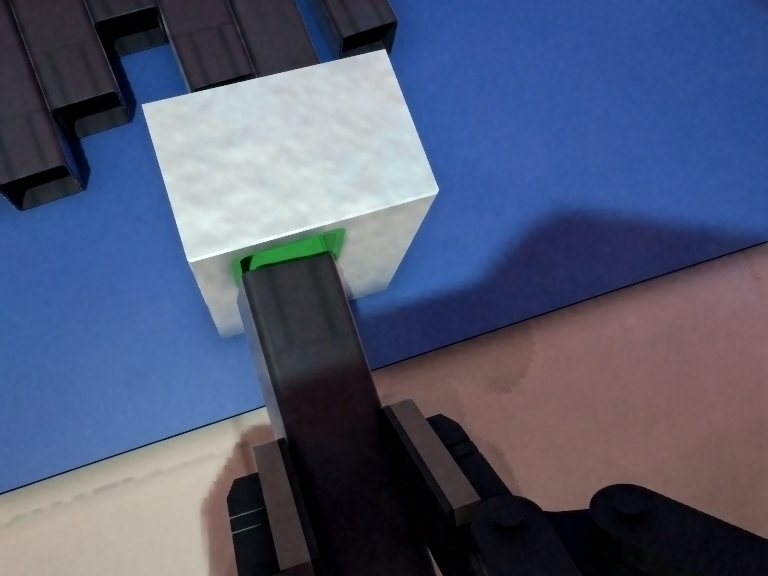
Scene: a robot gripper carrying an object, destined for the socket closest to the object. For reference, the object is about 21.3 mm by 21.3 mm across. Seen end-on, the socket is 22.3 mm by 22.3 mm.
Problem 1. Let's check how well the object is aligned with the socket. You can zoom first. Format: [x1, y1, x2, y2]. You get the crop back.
[0, 136, 440, 576]
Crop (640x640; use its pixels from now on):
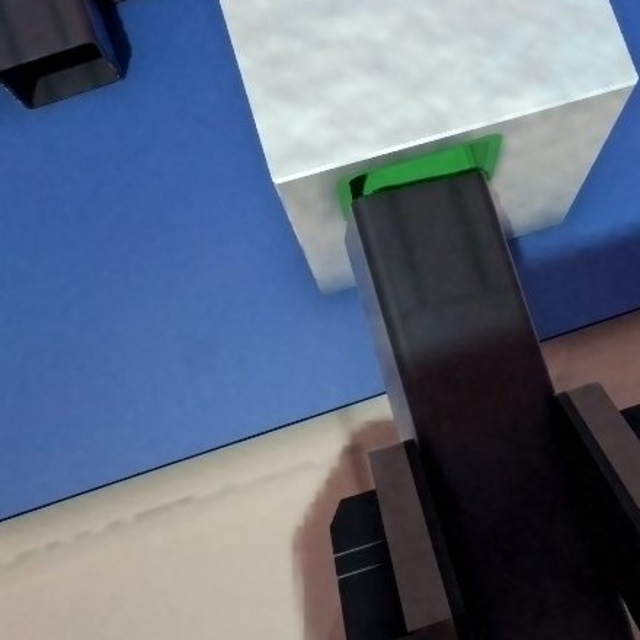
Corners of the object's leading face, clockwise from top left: (350, 197), (486, 168), (464, 216), (342, 244)
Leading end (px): (412, 207)
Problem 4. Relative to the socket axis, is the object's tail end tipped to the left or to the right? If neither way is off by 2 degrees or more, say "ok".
ok
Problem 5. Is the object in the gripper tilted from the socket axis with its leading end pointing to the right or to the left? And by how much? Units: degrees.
1 degree right
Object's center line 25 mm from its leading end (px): (456, 355)
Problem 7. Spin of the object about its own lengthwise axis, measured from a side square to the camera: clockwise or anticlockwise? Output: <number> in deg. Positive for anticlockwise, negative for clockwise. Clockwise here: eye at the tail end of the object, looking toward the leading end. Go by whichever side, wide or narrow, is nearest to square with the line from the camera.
-12
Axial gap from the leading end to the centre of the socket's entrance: 3.9 mm
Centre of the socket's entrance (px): (420, 180)
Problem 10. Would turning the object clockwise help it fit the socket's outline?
No.
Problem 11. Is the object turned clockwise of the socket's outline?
Yes.
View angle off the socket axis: 74 degrees
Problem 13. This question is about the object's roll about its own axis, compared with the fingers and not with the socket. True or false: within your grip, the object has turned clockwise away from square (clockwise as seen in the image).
True
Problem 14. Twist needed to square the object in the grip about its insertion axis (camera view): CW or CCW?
CCW
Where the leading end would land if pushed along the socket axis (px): (404, 185)
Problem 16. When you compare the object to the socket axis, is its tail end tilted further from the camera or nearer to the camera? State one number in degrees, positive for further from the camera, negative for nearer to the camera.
-3
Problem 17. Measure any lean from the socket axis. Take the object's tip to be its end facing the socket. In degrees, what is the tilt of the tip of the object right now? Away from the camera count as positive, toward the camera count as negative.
+3°
